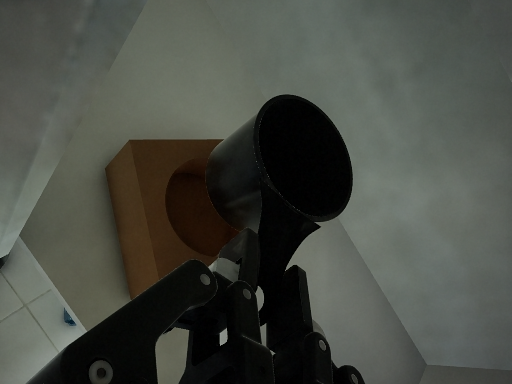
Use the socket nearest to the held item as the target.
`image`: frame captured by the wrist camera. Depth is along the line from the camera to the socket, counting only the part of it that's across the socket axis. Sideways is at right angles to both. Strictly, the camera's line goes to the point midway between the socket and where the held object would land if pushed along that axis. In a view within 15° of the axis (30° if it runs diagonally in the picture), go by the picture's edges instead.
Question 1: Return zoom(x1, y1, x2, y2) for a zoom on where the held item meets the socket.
zoom(100, 120, 360, 380)
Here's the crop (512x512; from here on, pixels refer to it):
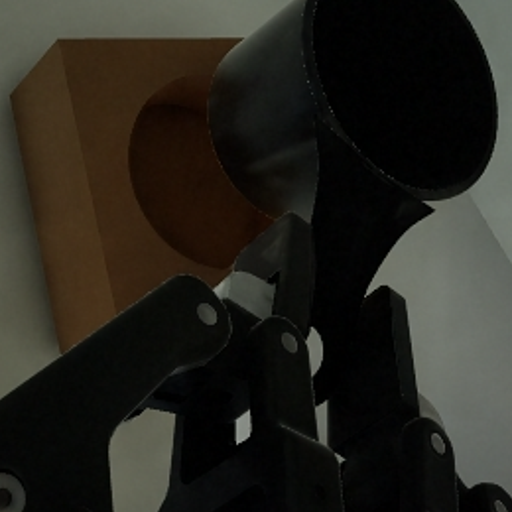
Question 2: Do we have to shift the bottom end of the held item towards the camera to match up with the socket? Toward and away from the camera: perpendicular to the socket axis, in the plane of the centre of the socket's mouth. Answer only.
yes
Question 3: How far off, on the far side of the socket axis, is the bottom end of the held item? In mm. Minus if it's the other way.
16
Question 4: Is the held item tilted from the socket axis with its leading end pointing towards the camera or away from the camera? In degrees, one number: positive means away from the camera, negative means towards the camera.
0
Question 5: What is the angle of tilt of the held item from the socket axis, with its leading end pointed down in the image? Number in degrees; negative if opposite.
0
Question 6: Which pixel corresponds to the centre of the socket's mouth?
(223, 168)
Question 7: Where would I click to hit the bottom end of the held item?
(291, 130)
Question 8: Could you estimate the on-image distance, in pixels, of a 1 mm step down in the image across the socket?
2.7
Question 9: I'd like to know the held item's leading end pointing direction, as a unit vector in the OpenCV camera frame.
[-0.59, 0.28, 0.75]
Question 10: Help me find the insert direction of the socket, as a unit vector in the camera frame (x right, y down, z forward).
[-0.59, 0.29, 0.75]
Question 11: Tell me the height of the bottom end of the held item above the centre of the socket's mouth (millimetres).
25 mm
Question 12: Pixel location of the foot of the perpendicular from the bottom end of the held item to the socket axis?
(261, 149)
